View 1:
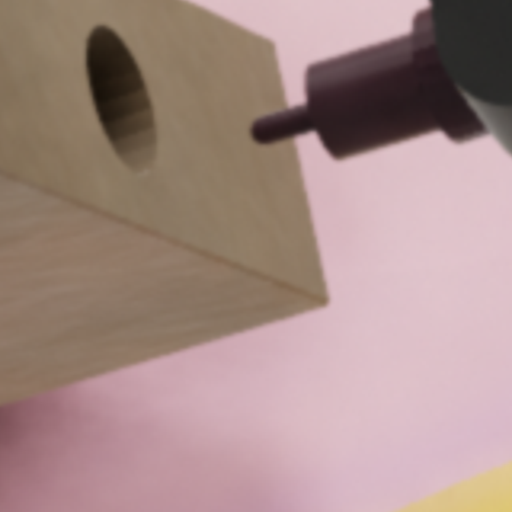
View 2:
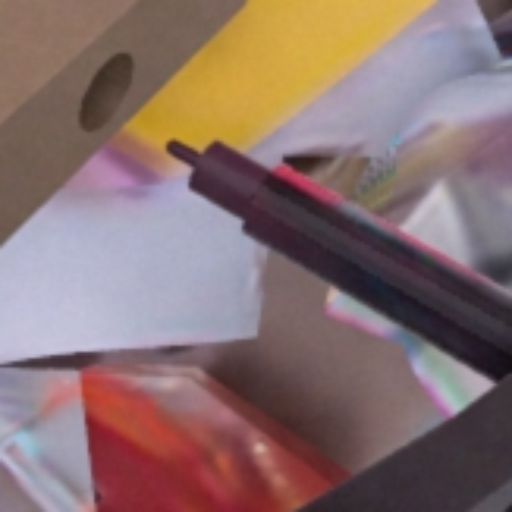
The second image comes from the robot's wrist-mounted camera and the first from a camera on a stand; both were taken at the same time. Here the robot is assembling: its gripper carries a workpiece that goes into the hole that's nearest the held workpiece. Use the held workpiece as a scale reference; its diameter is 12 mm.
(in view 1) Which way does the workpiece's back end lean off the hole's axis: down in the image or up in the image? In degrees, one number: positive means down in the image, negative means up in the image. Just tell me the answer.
0
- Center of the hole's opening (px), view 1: [121, 100]
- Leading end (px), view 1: [251, 134]
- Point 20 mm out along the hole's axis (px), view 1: [330, 33]
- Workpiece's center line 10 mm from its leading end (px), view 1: [356, 102]
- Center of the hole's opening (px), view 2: [106, 92]
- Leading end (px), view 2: [167, 143]
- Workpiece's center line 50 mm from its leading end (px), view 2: [456, 310]
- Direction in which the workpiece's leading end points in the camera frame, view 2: [-0.83, -0.43, 0.36]
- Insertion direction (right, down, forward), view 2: [-0.83, -0.42, 0.37]
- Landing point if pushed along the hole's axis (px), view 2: [112, 113]
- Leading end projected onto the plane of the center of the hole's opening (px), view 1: [142, 169]
